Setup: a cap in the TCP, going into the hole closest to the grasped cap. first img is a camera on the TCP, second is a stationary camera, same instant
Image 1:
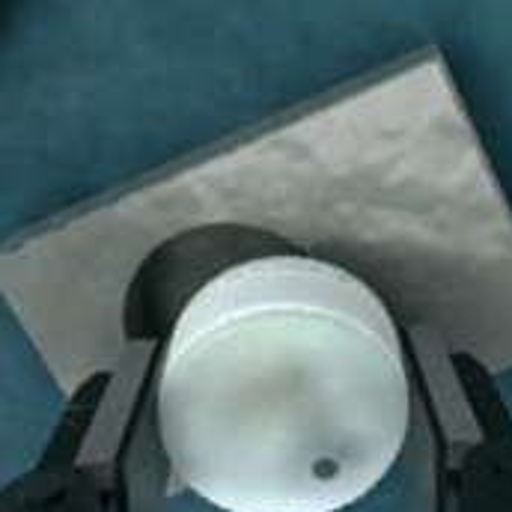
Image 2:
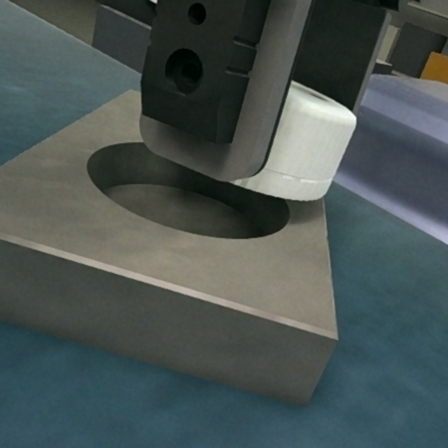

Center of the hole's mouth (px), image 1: [232, 325]
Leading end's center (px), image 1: [285, 357]
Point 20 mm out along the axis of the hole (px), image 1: [211, 389]
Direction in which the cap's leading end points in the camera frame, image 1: [-0.05, -0.28, 0.96]
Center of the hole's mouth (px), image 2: [193, 184]
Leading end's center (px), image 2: [238, 157]
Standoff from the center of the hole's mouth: 5.8 mm
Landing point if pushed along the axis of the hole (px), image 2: [230, 181]
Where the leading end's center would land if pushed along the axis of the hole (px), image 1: [288, 339]

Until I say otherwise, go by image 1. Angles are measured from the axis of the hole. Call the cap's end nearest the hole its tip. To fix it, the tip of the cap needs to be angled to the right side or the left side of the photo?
It needs to be angled to the right side.

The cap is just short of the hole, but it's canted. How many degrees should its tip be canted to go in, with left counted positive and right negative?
-5.8°

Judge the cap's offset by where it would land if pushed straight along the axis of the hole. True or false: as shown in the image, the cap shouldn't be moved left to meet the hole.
False

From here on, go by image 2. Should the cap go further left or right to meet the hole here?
left
